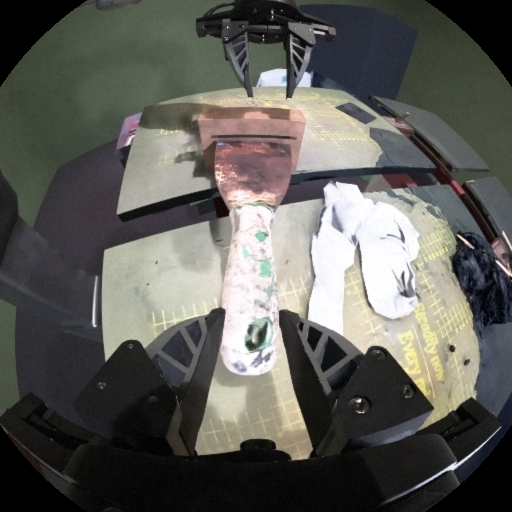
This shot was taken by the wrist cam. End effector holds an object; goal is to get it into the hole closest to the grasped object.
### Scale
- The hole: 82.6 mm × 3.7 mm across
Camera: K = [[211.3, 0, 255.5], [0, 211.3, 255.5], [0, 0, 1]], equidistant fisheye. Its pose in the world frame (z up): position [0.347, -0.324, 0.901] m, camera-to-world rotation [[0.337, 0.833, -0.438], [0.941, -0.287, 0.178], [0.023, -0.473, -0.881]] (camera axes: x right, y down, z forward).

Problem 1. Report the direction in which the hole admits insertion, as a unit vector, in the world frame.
[-0.95, 0.32, 0.00]

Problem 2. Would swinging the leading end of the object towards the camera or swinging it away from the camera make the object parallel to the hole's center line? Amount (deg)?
1° towards

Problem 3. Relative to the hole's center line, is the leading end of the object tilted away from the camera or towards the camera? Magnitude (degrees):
1° away

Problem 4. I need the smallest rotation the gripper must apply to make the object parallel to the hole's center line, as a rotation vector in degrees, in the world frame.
[0, 1, 1]

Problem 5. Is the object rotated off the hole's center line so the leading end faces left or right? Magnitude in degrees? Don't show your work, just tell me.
1° right

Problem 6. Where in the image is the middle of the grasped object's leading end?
(253, 141)

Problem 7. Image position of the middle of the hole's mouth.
(254, 136)

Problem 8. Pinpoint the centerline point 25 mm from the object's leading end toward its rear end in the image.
(253, 153)

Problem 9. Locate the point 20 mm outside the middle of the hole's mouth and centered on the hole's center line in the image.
(254, 144)

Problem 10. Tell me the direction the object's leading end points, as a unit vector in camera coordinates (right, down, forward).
[0.00, -0.87, 0.49]

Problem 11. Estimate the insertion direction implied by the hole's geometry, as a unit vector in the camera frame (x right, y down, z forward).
[-0.02, -0.88, 0.47]

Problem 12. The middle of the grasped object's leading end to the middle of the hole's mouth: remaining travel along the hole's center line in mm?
12.7 mm

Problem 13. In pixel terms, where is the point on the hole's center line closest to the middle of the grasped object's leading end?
(254, 141)
